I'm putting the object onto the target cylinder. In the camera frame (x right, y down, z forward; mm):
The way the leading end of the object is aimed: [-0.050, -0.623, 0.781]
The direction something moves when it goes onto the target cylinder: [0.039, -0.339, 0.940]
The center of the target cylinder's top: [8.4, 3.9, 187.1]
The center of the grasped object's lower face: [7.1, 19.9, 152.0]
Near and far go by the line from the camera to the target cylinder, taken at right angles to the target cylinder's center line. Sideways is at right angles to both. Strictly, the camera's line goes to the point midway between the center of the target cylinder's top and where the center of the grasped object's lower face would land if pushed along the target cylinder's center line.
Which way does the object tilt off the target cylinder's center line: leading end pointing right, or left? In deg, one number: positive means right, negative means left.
-5
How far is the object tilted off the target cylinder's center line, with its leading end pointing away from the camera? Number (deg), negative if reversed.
-19
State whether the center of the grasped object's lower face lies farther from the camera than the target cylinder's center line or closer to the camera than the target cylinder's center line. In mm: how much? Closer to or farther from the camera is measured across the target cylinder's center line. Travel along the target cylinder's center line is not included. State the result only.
farther, 3.1 mm
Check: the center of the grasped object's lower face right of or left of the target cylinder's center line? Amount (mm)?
right, 0.1 mm
